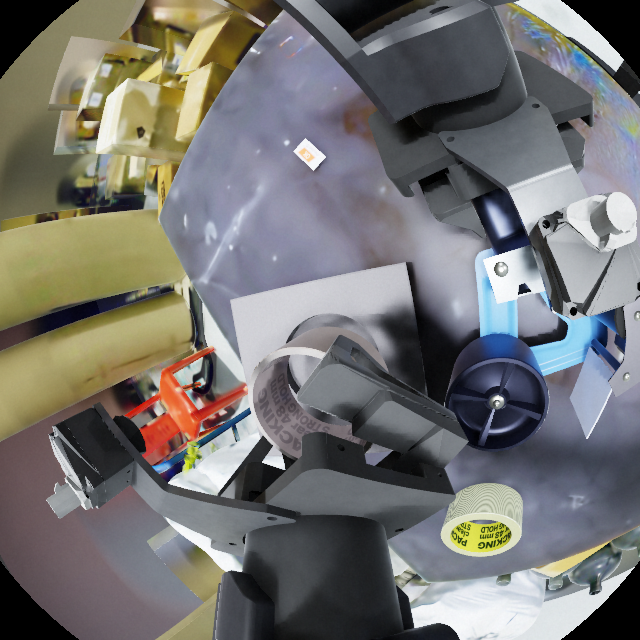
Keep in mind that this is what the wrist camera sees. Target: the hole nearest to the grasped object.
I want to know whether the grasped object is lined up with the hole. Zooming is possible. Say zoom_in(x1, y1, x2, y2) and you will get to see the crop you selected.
zoom_in(260, 250, 500, 490)
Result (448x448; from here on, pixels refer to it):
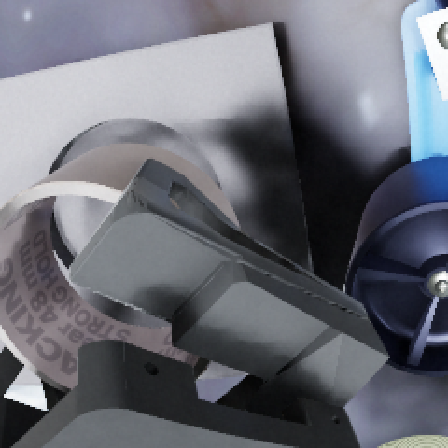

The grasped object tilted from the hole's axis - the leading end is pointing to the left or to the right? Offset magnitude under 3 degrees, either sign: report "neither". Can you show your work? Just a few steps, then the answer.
Leading end at [136, 246]
30 mm back along its center line: [108, 281]
If it were straight, that would be at [119, 271]
The difference has a component of 11.1 px to the left
At about 2.86 px/mm, that's 11.1 / 2.86 = 3.9 mm
Its tail end leans asin(3.9 / 30) = 7° that way, so its leading end points to the right
=> Right

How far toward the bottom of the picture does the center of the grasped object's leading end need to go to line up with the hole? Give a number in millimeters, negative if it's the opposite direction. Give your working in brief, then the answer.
Leading end at [136, 246], hole at [130, 212]
Gap along the axis ≈ 31.1 mm
Pushed straight in, it lands at [150, 227]
Its miss has a component of 13.8 px toward the bottom of the picture
Scale that way ≈ 2.14 px/mm
Offset = 13.8 / 2.14 = 6.4 mm
=> -6.4

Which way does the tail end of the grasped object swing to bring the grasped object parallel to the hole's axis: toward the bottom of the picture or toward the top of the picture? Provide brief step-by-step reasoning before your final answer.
Leading end at [136, 246]
30 mm back along its center line: [108, 281]
If it were straight, that would be at [119, 271]
The difference has a component of 12.4 px toward the bottom of the picture
At about 2.72 px/mm, that's 12.4 / 2.72 = 4.6 mm
Its tail end leans asin(4.6 / 30) = 9° that way, so its leading end points toward the top of the picture
=> Up

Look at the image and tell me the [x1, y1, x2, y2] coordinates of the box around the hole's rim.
[42, 118, 224, 299]

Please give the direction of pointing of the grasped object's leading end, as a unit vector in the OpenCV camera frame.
[0.36, -0.21, 0.91]

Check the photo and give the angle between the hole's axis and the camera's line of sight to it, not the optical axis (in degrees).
18 degrees

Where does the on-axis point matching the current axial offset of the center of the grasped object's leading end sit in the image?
[113, 229]
